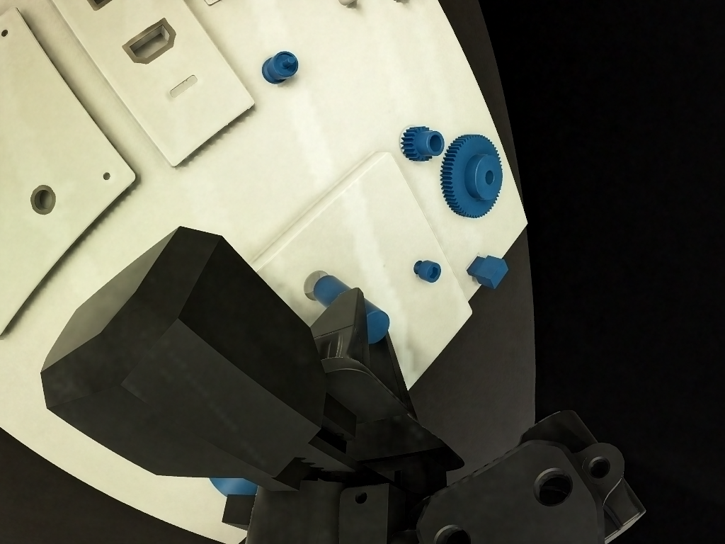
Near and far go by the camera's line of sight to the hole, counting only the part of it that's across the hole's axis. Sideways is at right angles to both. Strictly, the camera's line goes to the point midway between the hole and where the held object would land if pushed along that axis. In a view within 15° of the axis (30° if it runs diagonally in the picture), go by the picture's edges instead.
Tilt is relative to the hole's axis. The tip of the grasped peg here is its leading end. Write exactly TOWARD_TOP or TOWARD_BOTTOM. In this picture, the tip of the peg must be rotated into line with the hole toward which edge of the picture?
TOWARD_BOTTOM

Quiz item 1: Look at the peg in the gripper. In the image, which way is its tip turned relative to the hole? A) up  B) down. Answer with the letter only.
A

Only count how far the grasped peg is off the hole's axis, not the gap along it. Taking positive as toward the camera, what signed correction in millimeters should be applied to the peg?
+3 mm

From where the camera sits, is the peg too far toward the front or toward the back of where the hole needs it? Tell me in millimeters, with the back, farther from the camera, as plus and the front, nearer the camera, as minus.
+3 mm

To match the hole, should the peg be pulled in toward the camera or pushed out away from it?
Pulled in
